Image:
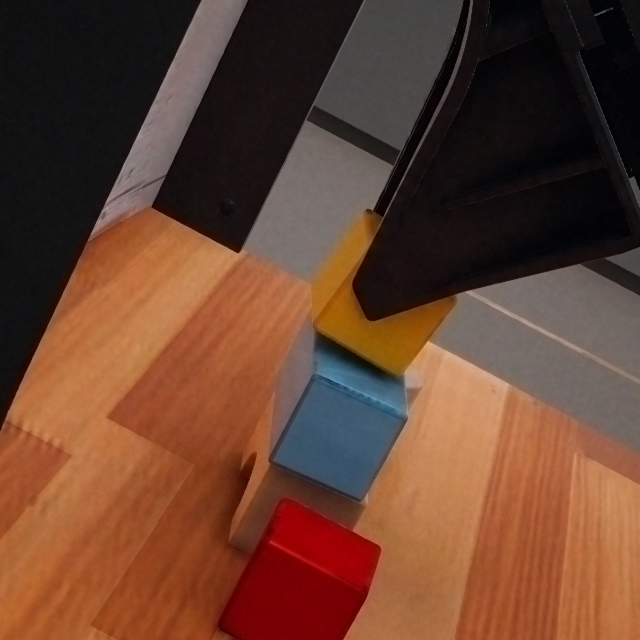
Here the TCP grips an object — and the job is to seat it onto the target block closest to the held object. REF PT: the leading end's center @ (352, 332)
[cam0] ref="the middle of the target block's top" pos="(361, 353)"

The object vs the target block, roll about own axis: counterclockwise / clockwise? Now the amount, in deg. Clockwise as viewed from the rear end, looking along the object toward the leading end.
Counterclockwise, 3°
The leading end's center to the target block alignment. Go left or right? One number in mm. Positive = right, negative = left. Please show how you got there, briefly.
Leading end at (352, 332), target block at (361, 353)
Gap along the axis ≈ 4.4 mm
Pushed straight on, it lands at (345, 345)
Its miss has a component of 17.2 px left
Scale that way ≈ 3.55 px/mm
Offset = 17.2 / 3.55 = 4.8 mm
=> +4.8
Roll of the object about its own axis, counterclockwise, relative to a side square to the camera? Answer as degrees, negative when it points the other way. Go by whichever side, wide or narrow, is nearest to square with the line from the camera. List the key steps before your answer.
Across its leading end, its midline runs from (309, 306) to (395, 358)
Square to the camera, that would run from (310, 301) to (394, 363)
So it's rolled about 16° counterclockwise
=> +16
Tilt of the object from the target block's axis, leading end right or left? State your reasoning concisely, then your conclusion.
Leading end at (352, 332)
10 mm back along its center line: (372, 305)
If it were straight, that would be at (368, 302)
The difference has a component of 5.1 px right
At about 3.58 px/mm, that's 5.1 / 3.58 = 1.4 mm
Its rear end leans asin(1.4 / 10) = 8° that way, so its leading end points left
=> Left
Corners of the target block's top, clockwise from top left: (316, 294), (403, 334), (410, 418), (312, 374)
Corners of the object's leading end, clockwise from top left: (308, 285), (392, 336), (398, 381), (310, 328)
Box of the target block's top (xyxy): [312, 294, 410, 418]
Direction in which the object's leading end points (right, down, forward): [-0.56, 0.76, 0.33]
